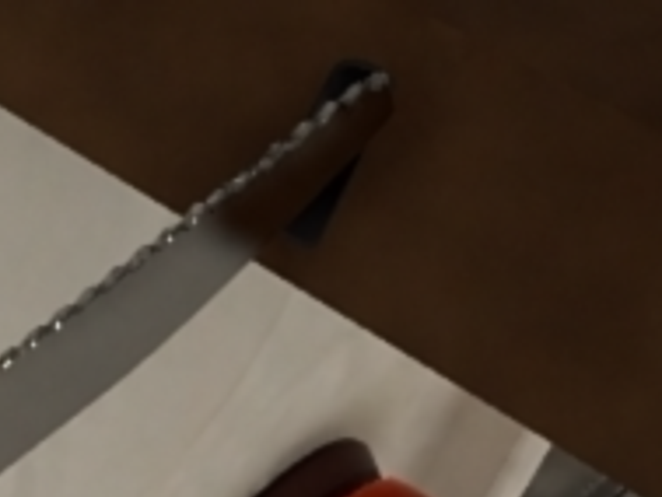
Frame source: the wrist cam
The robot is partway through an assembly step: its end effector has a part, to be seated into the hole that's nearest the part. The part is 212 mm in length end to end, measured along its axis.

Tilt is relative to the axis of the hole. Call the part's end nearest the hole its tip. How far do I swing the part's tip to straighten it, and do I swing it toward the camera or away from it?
4.3°, away from the camera
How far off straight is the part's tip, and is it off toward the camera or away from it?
4.3°, toward the camera
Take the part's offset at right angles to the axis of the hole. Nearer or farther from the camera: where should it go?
farther
